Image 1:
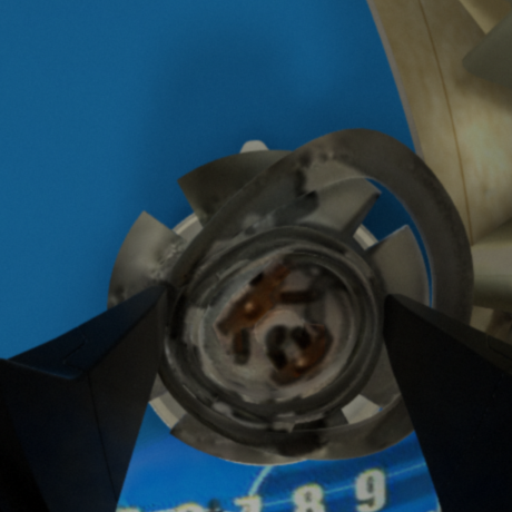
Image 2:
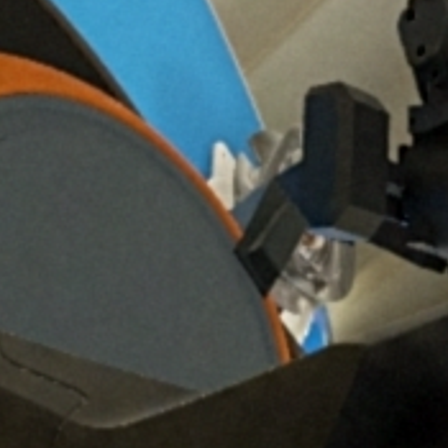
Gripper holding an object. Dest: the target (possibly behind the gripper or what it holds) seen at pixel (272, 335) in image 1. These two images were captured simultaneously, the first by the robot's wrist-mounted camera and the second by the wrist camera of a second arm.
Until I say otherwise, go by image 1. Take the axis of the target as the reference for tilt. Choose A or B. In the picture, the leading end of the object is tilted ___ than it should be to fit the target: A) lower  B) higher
B
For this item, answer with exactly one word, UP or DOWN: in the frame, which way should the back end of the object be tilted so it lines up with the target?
UP
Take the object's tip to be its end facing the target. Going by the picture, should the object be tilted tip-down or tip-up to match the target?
tip-down
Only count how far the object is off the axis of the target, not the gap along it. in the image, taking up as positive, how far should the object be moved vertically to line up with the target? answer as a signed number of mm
-9.0 mm
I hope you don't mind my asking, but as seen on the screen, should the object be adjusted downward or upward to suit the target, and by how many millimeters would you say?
Downward, 9.0 mm
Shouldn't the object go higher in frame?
No
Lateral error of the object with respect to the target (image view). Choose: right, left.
Left
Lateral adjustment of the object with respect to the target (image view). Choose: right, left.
Right
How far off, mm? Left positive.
2.0 mm
